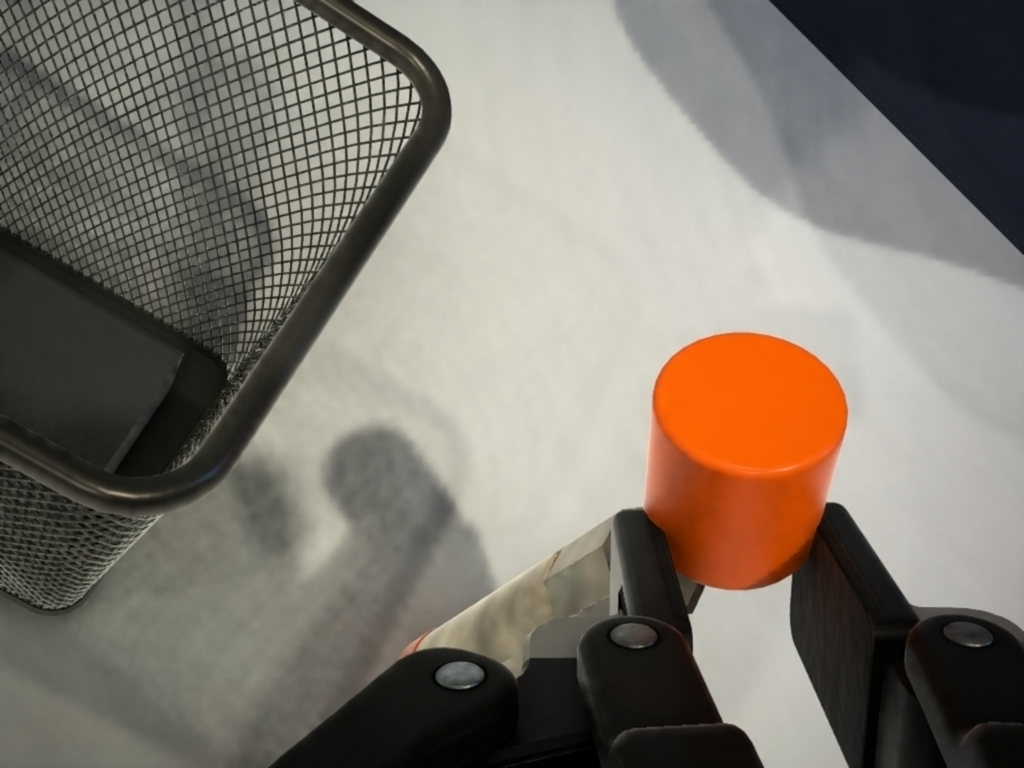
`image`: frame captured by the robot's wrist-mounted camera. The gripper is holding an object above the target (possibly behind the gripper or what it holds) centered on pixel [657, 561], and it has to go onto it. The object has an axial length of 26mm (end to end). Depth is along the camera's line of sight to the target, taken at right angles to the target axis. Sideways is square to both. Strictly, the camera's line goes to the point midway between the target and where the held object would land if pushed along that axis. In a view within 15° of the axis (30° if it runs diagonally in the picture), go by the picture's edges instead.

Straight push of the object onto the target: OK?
No. Swing the object's tail end 27 degrees toward the bottom of the picture and 14 degrees further from the camera, pivoting on its leading end. Then slide it straight on.
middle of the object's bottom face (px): x=728, y=520
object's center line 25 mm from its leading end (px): x=748, y=404
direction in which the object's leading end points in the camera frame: [0.03, 0.67, 0.74]
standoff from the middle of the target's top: 20 mm
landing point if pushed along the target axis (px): x=657, y=561
